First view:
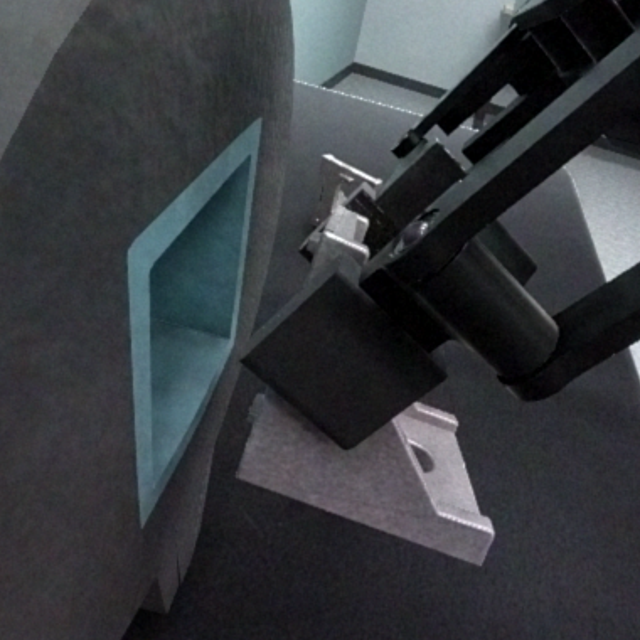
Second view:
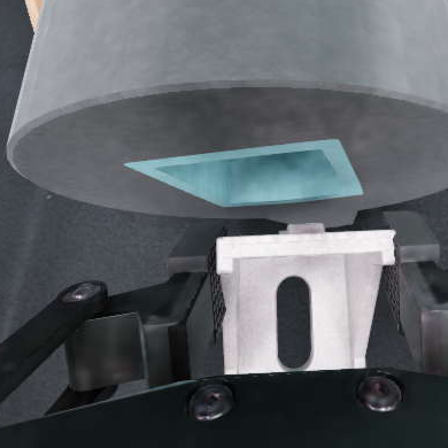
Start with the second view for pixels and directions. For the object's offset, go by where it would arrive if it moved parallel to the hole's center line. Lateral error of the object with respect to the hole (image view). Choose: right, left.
Right

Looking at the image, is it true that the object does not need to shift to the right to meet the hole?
Yes

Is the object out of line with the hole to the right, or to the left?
right

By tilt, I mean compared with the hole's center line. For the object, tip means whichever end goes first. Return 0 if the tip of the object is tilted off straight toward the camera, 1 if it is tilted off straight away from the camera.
0

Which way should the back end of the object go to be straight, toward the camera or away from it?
Toward the camera, by 6°.

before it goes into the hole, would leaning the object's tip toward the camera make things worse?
yes

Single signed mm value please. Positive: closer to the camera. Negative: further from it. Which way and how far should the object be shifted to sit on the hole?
1.2

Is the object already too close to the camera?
No

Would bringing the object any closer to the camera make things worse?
No
